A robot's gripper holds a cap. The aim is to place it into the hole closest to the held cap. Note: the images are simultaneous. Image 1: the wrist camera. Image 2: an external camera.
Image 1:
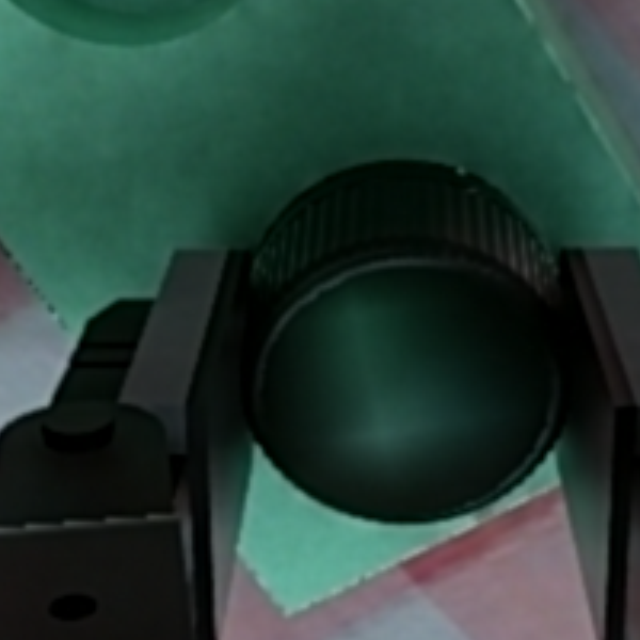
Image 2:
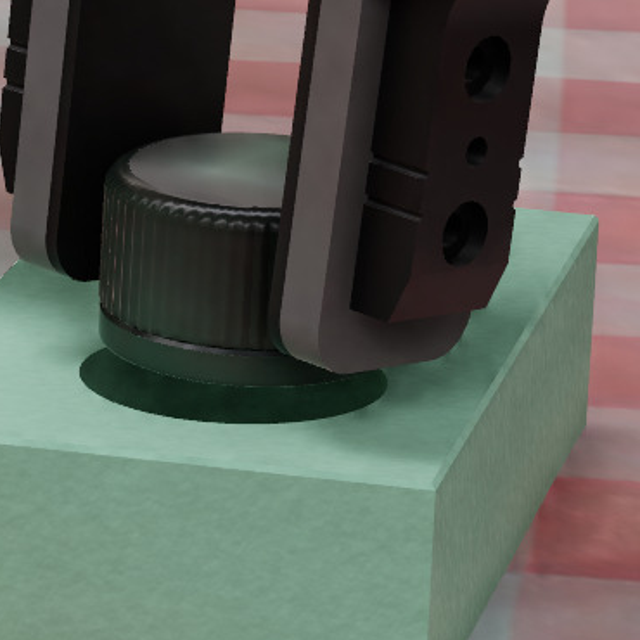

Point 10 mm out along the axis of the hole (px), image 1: (401, 351)
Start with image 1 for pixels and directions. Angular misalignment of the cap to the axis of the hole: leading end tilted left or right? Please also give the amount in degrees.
1° left
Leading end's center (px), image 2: (248, 339)
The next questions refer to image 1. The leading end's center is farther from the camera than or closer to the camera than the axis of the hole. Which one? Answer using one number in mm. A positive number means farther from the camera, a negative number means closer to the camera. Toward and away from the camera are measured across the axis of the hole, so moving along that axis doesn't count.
-1.7
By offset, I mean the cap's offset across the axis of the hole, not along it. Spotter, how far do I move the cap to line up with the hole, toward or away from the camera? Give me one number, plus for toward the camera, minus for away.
-1.7 mm
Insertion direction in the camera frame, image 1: [0.07, -0.43, 0.90]
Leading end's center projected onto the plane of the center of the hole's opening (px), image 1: (404, 287)
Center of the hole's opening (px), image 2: (233, 376)
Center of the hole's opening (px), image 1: (402, 302)
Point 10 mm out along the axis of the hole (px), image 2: (237, 279)
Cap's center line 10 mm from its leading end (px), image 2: (253, 242)
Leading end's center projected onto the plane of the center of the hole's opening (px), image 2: (247, 373)
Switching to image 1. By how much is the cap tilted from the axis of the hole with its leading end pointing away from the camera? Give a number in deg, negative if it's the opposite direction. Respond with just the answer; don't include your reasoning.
-1
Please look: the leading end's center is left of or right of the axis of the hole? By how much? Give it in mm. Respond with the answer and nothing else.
0.2 mm right
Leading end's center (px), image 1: (404, 303)
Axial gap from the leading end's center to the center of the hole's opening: 3.6 mm
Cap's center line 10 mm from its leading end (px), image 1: (405, 354)
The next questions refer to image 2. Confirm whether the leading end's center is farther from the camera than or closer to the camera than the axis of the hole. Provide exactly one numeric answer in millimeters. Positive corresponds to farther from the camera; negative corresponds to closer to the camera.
1.1
